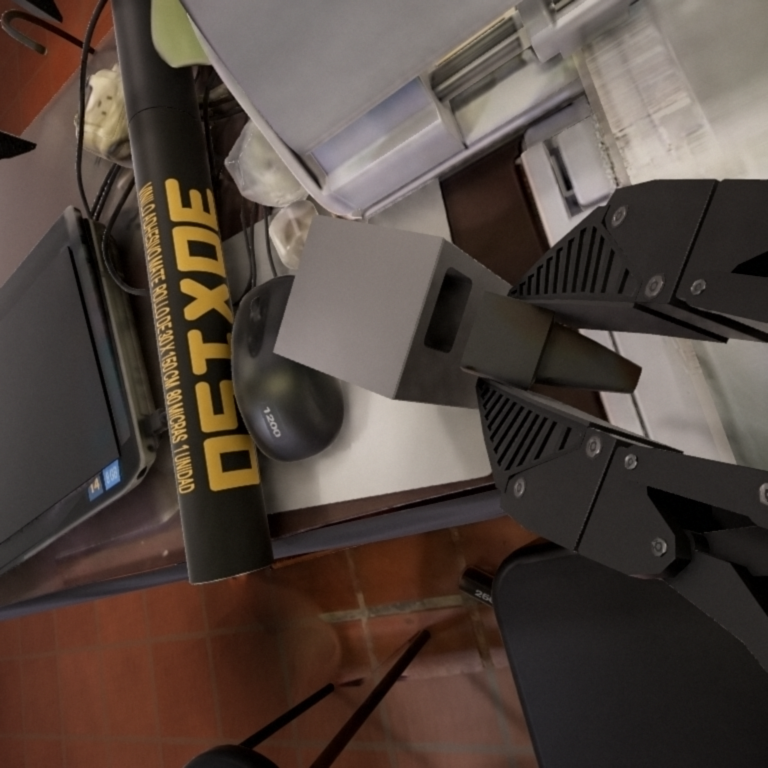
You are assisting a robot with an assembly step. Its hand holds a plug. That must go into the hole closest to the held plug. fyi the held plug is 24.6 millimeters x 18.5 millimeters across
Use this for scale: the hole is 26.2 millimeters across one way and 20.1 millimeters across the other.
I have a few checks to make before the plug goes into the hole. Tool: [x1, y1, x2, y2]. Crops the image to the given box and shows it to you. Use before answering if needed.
[350, 120, 680, 450]
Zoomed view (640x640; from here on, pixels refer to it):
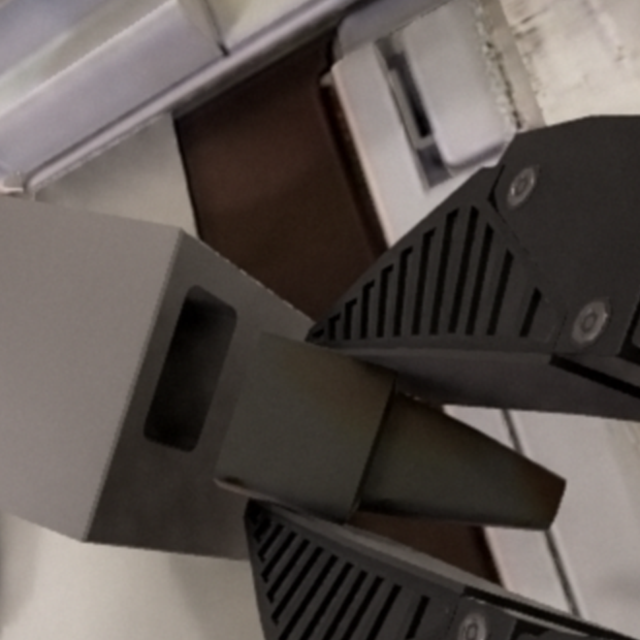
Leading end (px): (240, 411)
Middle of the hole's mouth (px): (192, 372)
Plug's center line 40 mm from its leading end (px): (491, 487)
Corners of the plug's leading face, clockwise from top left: (263, 325), (267, 351), (221, 488), (211, 477)
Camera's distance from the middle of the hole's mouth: 17.4 cm
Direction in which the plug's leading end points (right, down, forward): [-0.92, -0.31, 0.23]
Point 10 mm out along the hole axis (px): (244, 386)
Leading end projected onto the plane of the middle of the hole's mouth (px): (184, 395)

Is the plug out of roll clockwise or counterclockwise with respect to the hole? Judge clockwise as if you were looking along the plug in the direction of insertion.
Clockwise

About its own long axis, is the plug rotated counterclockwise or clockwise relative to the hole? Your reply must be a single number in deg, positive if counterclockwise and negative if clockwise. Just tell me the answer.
-5.1

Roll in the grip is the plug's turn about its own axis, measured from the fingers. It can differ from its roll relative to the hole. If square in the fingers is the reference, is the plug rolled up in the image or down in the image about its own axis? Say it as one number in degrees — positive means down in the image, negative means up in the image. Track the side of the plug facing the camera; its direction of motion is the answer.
-5.2

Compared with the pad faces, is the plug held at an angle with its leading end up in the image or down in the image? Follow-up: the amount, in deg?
Down, 1.1°

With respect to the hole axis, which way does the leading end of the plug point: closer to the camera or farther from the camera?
Closer
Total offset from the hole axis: 4.0 mm
